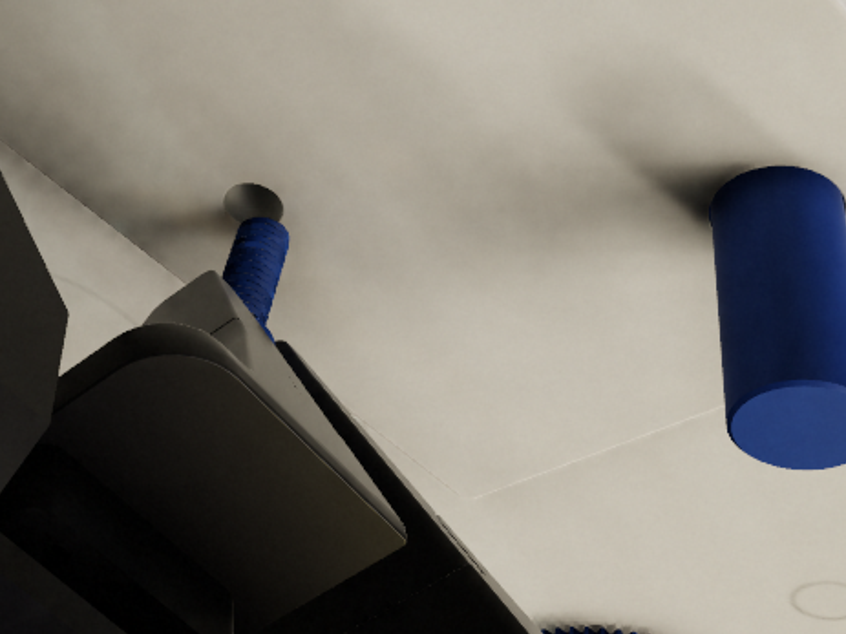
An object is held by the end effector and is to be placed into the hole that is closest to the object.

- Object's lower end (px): [263, 235]
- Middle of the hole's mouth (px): [253, 206]
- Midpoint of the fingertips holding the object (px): [237, 329]
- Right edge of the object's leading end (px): [289, 244]
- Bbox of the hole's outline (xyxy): [224, 184, 282, 227]
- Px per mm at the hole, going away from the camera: 4.6
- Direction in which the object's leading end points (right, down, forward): [0.24, -0.64, 0.73]
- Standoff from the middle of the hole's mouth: 3 mm
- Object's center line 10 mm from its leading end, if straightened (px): [249, 284]
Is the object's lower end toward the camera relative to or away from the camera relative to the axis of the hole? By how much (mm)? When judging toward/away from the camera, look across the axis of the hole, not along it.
Away, 3 mm
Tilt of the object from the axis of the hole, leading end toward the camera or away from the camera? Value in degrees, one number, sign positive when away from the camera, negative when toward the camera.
1
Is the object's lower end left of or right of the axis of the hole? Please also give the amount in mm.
Right, 3 mm
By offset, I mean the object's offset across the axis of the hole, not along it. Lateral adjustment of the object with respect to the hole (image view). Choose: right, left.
Left
